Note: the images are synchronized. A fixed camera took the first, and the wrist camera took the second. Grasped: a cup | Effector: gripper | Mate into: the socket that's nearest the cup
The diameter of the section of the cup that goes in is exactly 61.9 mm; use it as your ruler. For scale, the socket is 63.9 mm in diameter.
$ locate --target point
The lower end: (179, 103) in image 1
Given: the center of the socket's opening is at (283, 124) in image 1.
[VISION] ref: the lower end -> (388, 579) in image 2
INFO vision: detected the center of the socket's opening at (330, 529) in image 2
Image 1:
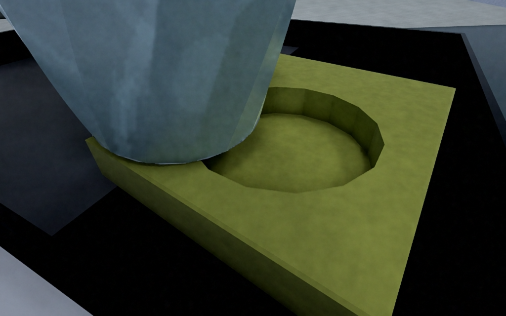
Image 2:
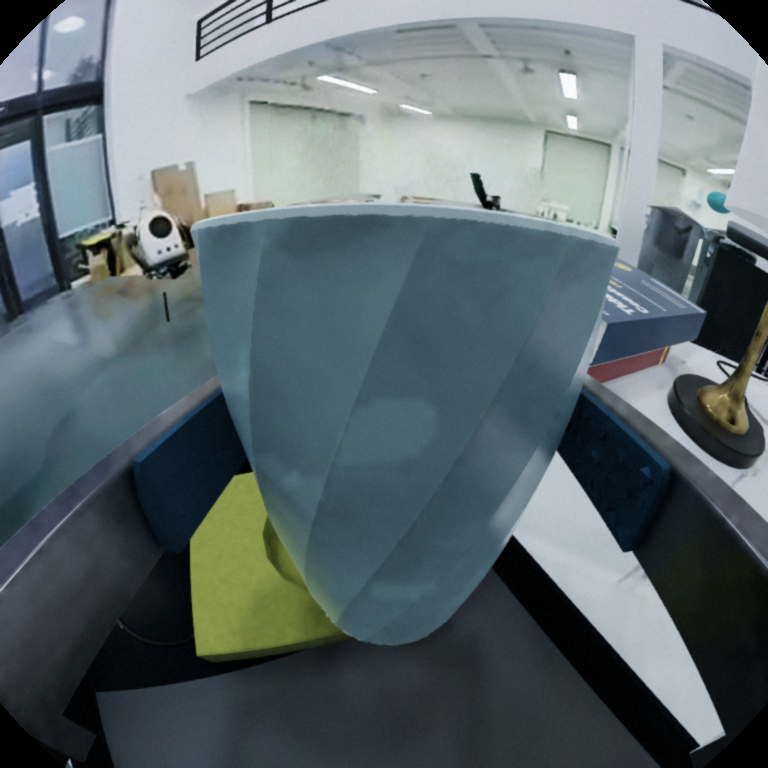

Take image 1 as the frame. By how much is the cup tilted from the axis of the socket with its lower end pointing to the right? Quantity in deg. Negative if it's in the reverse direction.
-4

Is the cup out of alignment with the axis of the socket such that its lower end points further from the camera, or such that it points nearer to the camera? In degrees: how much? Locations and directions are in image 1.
9° further

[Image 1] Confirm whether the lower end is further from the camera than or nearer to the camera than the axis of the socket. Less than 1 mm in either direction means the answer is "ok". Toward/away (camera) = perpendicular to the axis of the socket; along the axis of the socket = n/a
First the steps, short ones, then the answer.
Image 1: lower end at (179, 103), socket at (283, 124)
Image 2: lower end at (388, 579), socket at (330, 529)
Let g be the gap along the axis, d the offset away from image 1's camera, and s the offset to the right in image 1
s ≈ -35.6 mm
In image 1 it looks 5.6 mm out along the axis: 0.86 g + 0.5 d + 0.12 s = 5.6
In image 2 it looks -25.8 mm out along the axis: 0.5 g - 0.62 d + 0.61 s = -25.8
Solving: g = 5.2 mm, d = 10.8 mm
Answer: further
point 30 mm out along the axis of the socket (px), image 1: (289, 30)
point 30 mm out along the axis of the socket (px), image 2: (323, 491)
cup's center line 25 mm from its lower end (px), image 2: (390, 544)
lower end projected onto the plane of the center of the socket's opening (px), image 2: (388, 584)
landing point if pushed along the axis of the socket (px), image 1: (181, 115)

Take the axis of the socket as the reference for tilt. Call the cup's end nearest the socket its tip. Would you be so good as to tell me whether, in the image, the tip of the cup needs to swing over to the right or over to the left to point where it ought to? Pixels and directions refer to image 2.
It needs to swing 2° over to the right.

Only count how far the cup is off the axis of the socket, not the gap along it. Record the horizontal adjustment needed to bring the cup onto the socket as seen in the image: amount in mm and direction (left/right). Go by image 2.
22.0 mm left

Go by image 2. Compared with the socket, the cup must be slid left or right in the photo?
Left
